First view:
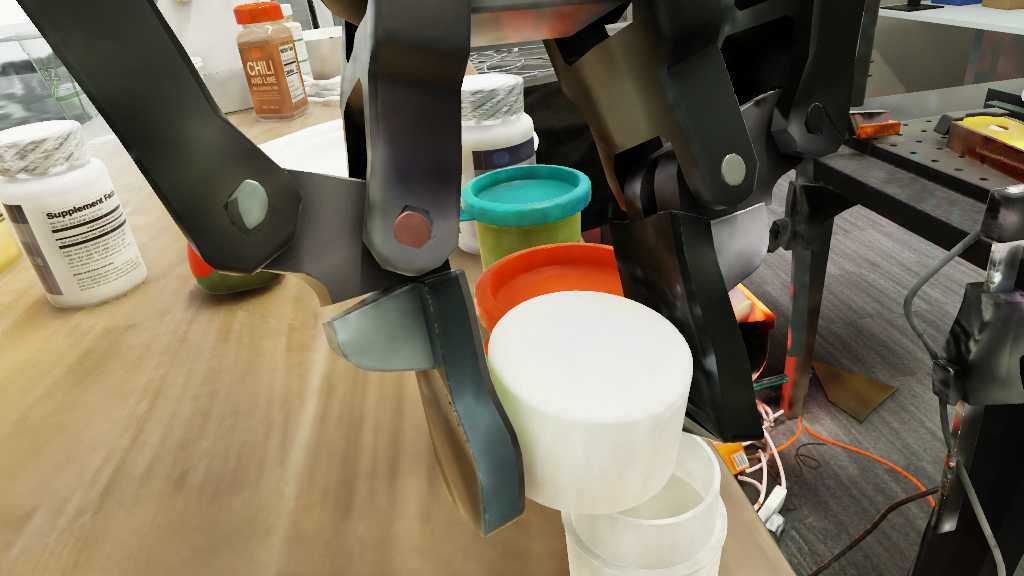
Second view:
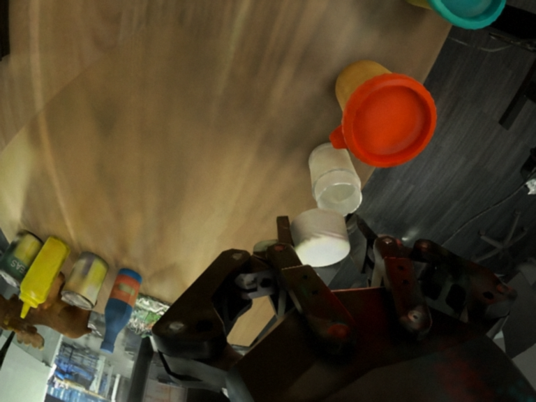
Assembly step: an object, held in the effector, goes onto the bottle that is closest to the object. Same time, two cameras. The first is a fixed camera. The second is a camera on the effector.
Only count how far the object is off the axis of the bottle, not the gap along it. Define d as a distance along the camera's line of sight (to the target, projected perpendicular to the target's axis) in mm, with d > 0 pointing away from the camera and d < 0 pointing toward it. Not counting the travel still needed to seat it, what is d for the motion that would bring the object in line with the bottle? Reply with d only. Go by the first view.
11.5

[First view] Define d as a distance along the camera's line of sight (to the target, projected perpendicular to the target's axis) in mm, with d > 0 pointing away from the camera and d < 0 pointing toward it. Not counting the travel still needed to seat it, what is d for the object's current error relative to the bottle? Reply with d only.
-11.5

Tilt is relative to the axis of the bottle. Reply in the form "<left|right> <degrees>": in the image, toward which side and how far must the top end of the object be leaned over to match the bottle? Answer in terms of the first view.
left 6.6

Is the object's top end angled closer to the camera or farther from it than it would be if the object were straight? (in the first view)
It's angled closer to the camera.

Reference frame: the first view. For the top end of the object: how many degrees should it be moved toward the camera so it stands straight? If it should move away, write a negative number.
-4.3°

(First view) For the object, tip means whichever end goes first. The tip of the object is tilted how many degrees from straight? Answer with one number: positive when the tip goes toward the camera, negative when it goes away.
-4.3°

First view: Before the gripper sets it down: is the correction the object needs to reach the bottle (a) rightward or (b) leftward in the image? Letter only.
a

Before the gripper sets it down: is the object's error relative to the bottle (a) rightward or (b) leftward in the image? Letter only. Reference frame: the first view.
b

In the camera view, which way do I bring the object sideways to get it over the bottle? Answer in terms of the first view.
To the right
